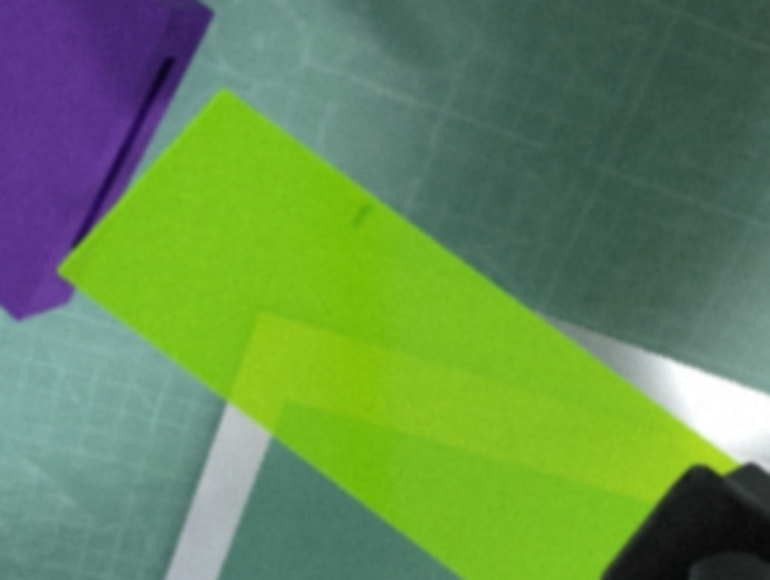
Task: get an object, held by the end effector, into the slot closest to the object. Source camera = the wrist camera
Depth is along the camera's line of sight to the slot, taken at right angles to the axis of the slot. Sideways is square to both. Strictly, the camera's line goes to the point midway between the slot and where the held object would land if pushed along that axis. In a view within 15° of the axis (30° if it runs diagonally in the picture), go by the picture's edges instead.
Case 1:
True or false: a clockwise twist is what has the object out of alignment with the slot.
True
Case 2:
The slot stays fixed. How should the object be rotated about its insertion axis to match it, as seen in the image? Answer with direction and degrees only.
counterclockwise 34.3 degrees
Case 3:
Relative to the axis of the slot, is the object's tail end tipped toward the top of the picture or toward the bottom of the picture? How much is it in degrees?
Up, 2.6°
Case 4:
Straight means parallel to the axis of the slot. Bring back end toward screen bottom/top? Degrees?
Toward screen bottom, 2.6°
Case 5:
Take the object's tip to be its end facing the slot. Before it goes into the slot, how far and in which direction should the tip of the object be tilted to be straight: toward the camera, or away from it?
3.9° away from the camera
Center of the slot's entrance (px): [121, 156]
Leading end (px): [143, 177]
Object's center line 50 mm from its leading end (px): [334, 318]
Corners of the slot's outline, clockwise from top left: [165, 57], [176, 57], [81, 247], [69, 250]
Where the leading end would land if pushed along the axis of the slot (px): [120, 158]
